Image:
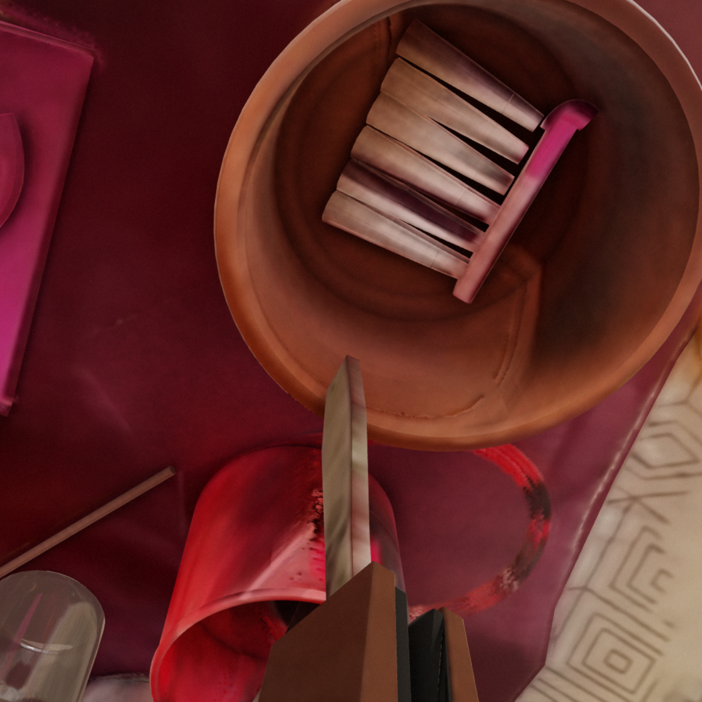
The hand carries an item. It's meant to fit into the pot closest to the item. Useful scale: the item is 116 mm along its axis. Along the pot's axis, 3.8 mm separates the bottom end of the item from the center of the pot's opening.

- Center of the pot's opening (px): [463, 245]

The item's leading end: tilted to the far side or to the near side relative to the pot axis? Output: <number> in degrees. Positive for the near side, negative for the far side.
0.4
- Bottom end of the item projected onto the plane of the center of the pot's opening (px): [342, 368]

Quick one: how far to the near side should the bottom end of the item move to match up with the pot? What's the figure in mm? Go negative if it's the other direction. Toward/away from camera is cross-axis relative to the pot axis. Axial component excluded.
26.2

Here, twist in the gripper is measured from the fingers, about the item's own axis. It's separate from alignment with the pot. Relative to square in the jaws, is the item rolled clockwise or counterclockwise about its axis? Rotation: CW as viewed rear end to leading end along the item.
Counterclockwise
